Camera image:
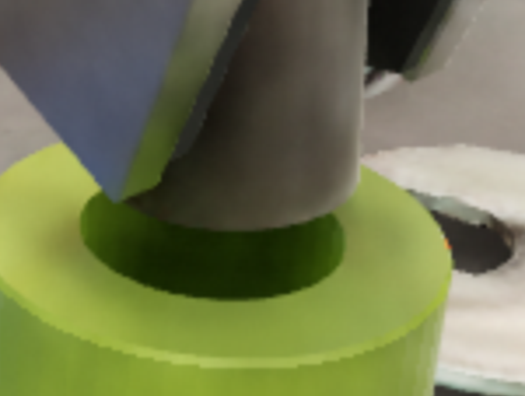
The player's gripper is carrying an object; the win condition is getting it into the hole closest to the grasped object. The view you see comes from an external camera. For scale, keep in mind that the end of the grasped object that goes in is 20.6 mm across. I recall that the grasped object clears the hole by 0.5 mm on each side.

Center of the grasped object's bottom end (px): x=232, y=171
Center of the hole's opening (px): x=213, y=230
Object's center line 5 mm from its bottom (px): x=233, y=115
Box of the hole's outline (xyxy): [79, 167, 346, 300]
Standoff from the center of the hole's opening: 0.39 cm
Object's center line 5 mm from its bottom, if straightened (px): x=238, y=115
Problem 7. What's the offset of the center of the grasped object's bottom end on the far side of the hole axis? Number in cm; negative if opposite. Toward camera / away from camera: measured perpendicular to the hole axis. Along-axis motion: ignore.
0.30
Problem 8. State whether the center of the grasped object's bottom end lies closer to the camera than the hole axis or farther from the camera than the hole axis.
Farther
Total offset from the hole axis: 0.32 cm
